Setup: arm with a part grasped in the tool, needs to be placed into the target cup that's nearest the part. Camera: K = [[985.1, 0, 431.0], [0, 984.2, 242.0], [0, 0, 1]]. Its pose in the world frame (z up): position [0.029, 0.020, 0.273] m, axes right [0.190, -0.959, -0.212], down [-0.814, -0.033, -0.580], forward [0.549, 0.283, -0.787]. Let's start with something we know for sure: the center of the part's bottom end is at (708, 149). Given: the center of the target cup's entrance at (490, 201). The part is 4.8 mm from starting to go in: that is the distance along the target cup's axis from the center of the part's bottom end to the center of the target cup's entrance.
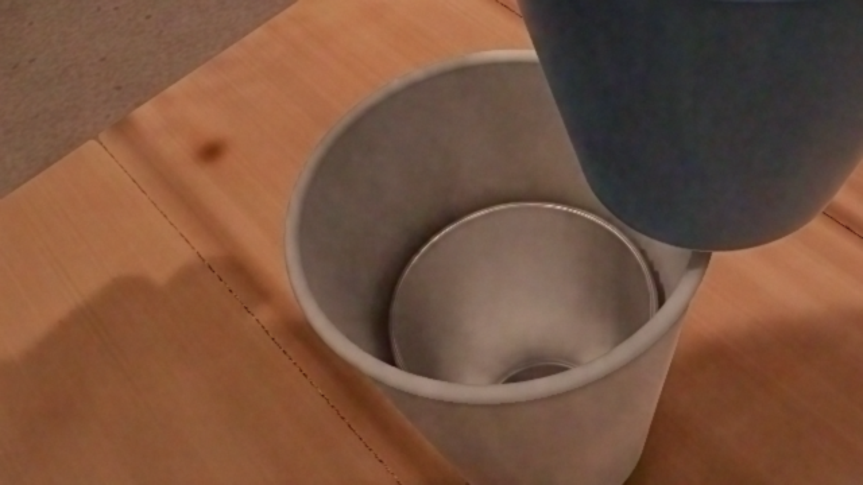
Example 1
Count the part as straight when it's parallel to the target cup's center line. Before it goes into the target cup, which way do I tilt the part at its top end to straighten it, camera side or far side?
Far side
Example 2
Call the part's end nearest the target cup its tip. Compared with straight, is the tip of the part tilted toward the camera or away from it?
The tip is tilted 2° away from the camera.
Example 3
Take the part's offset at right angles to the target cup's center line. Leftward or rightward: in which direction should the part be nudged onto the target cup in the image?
Leftward
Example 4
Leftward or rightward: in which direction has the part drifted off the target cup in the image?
Rightward
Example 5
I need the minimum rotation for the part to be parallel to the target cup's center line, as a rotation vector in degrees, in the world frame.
[-4, 2, 0]
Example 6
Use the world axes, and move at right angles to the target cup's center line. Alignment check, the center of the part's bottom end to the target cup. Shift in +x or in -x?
-x
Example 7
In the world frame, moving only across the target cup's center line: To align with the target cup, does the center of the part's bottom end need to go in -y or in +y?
+y
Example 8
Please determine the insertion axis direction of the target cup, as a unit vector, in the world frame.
[0.00, 0.00, -1.00]
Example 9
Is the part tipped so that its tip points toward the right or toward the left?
Its tip points toward the left.
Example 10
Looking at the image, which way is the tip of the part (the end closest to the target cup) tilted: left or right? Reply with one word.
left
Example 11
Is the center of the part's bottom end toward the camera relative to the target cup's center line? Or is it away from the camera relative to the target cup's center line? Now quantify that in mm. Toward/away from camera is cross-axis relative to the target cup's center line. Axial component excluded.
away, 2.0 mm
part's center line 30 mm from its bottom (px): (721, 43)
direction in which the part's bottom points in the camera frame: [0.16, 0.55, 0.82]
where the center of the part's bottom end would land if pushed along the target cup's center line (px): (708, 165)
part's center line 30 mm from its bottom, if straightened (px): (710, 39)
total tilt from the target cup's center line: 4°
